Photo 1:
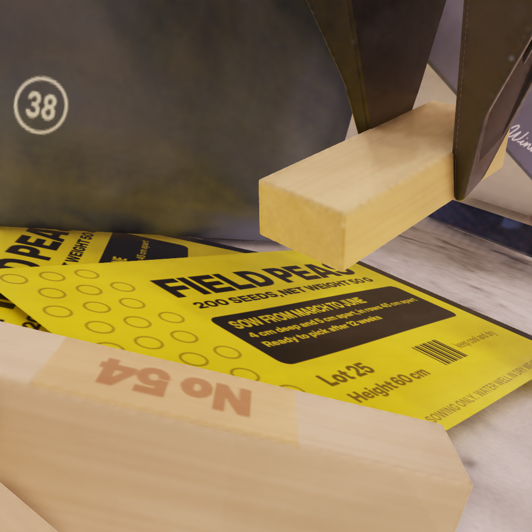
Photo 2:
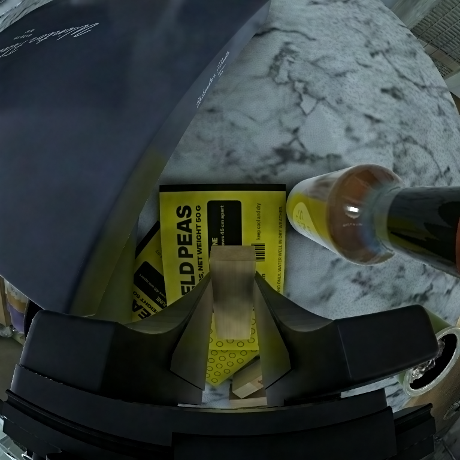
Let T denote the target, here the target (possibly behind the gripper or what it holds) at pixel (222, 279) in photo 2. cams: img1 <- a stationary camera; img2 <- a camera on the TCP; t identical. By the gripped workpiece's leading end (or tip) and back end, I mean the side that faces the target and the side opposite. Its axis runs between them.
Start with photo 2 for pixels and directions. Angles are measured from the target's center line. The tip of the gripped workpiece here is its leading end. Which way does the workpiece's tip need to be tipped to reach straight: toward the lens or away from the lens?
Away from the lens, by 22°.
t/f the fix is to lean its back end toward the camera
true
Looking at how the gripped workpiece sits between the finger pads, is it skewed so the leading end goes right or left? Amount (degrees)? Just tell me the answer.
1° right
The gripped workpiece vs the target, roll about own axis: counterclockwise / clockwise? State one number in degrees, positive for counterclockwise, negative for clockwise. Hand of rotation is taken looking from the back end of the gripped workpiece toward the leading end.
-1
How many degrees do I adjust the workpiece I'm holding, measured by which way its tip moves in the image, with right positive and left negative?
3°
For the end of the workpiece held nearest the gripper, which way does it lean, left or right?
right
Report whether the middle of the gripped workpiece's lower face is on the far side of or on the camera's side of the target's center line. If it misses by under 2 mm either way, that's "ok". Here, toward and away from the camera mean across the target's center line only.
camera's side
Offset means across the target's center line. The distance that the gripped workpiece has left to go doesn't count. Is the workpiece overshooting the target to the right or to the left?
right
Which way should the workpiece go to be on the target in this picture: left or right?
left
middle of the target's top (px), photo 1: (313, 320)
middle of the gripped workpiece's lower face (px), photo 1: (391, 198)
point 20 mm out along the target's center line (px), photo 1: (332, 254)
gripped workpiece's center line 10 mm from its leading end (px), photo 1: (395, 163)
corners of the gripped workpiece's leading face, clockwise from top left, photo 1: (258, 235), (426, 145), (503, 167), (341, 273)
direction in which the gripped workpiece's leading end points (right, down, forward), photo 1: [0.01, 0.84, 0.54]
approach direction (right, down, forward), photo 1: [-0.24, 0.93, 0.26]
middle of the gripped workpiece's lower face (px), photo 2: (233, 291)
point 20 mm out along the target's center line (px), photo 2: (221, 288)
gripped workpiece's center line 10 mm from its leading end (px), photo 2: (233, 301)
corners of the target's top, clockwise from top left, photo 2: (158, 192), (285, 189), (279, 349), (172, 347)
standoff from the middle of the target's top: 3.91 cm
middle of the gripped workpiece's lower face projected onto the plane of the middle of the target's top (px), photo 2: (234, 273)
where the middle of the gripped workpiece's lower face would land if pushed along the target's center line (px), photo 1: (350, 332)
